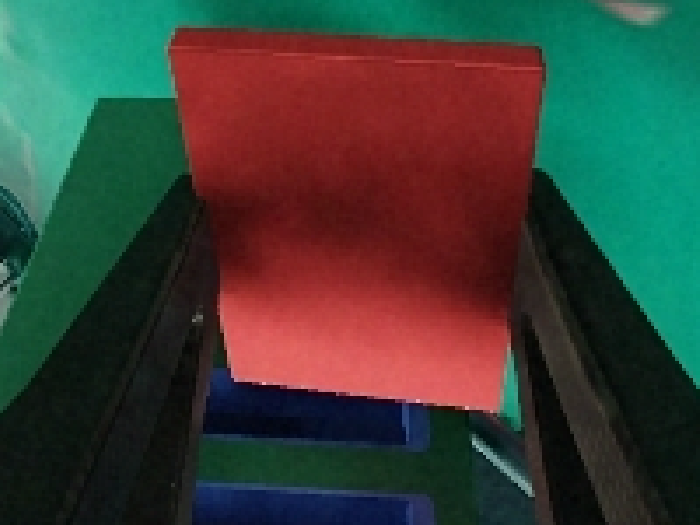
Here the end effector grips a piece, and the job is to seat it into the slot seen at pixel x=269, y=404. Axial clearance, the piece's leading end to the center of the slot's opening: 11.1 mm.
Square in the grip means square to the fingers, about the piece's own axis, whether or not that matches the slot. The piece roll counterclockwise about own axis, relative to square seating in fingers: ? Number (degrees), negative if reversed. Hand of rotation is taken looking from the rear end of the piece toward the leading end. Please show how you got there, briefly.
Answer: Across its leading end, its midline runs from [234, 367] to [500, 398]
Square in the fingers, that would run from [232, 380] to [498, 384]
So it's rolled about 5° clockwise
Answer: -5
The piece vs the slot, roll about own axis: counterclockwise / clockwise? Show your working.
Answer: Across its leading end, its midline runs from [234, 367] to [500, 398]
Matched to the slot, that would run from [233, 376] to [499, 388]
So it's rolled about 4° clockwise
Answer: Clockwise
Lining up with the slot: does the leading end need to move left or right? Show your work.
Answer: Leading end at [364, 382], slot at [269, 404]
Gap along the axis ≈ 11.1 mm
Pushed straight in, it lands at [365, 417]
Its miss has a component of 94.3 px right
Scale that way ≈ 6.31 px/mm
Offset = 94.3 / 6.31 = 14.9 mm
Answer: Left
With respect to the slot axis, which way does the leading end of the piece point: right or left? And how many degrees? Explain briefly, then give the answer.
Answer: Leading end at [364, 382]
50 mm back along its center line: [355, 159]
If it were straight, that would be at [357, 166]
The difference has a component of 1.7 px left
At about 8.49 px/mm, that's 1.7 / 8.49 = 0.2 mm
Its rear end leans asin(0.2 / 50) = 0° that way
Answer: 0°
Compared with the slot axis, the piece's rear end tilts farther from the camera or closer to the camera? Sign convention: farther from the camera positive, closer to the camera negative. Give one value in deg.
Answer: 1
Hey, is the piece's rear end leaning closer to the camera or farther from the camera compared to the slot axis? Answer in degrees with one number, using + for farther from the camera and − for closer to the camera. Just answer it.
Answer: 1
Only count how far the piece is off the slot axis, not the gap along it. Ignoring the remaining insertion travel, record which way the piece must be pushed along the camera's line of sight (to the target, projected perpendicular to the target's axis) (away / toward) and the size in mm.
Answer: Away, 3.8 mm
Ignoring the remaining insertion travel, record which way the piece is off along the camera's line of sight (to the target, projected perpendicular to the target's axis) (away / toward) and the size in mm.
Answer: Toward, 3.8 mm
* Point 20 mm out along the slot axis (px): [258, 338]
